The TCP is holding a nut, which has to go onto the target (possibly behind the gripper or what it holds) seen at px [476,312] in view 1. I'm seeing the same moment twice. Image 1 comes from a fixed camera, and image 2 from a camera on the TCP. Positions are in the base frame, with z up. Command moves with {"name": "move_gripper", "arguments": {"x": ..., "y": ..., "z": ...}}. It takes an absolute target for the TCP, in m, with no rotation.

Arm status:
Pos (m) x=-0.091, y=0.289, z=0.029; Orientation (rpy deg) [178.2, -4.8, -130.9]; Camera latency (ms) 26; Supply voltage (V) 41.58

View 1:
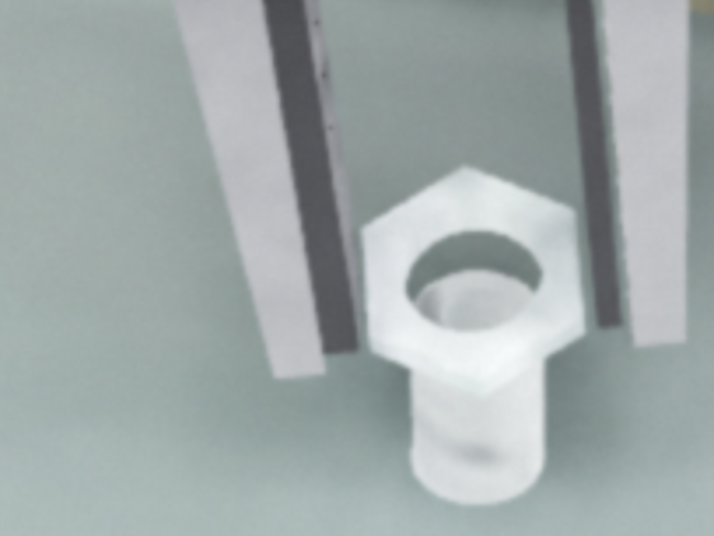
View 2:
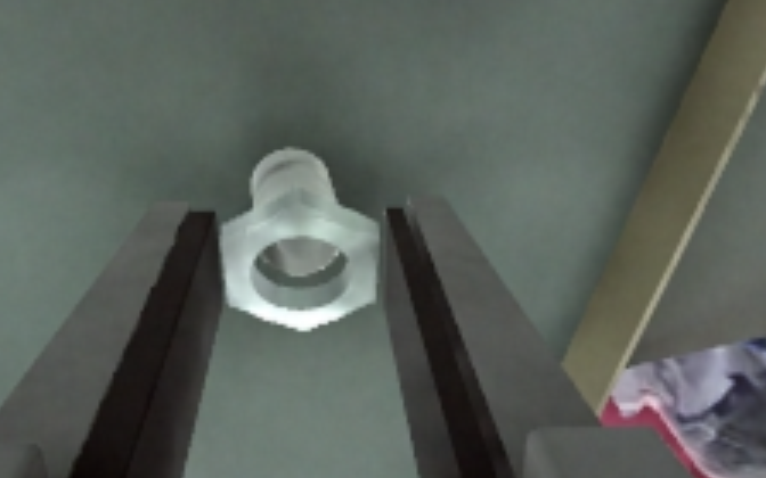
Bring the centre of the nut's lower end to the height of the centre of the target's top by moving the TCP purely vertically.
{"name": "move_gripper", "arguments": {"x": -0.091, "y": 0.289, "z": 0.026}}

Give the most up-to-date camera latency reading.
26 ms

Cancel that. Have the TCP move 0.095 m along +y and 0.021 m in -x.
{"name": "move_gripper", "arguments": {"x": -0.112, "y": 0.384, "z": 0.029}}
